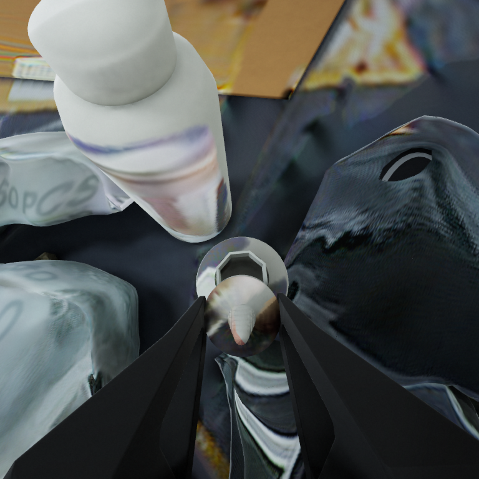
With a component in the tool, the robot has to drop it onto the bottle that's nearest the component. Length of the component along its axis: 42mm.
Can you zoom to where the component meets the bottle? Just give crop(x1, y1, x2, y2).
crop(140, 220, 330, 410)
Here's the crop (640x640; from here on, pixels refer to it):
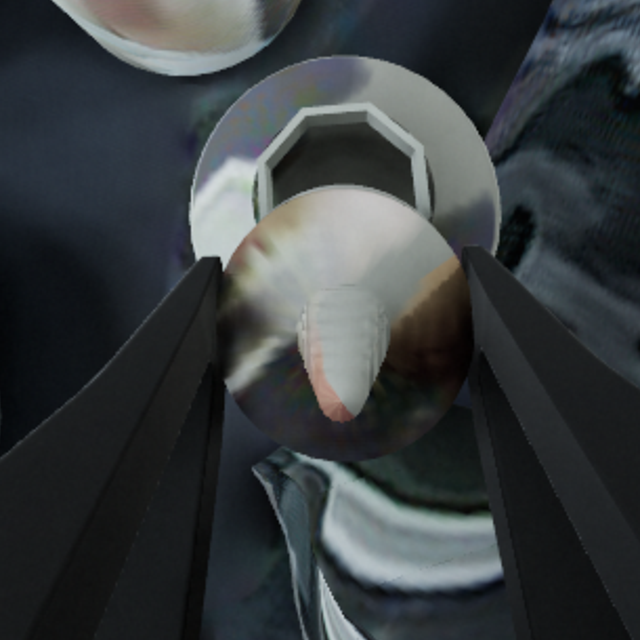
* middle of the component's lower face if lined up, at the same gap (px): (343, 184)
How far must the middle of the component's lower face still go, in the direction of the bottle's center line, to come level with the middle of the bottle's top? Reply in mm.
Hard to tell when looking along the axis: roughly 0 to 13 mm. A side view would help.
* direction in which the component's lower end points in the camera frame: [0.02, 0.09, 1.00]
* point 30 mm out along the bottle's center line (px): (341, 161)
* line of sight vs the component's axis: 13°
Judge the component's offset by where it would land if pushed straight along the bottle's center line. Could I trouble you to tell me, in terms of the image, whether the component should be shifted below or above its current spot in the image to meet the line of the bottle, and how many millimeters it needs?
Above, 18.6 mm
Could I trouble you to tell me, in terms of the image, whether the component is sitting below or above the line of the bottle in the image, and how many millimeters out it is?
Below, 18.6 mm
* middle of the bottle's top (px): (343, 187)
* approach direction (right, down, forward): [0.02, 0.28, 0.96]
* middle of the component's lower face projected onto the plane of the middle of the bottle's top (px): (344, 301)
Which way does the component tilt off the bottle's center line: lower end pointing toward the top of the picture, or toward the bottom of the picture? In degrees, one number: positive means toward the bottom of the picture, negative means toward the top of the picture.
-11
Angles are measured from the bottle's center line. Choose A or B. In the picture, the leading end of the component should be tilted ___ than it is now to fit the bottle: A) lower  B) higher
A
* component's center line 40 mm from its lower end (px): (341, 395)
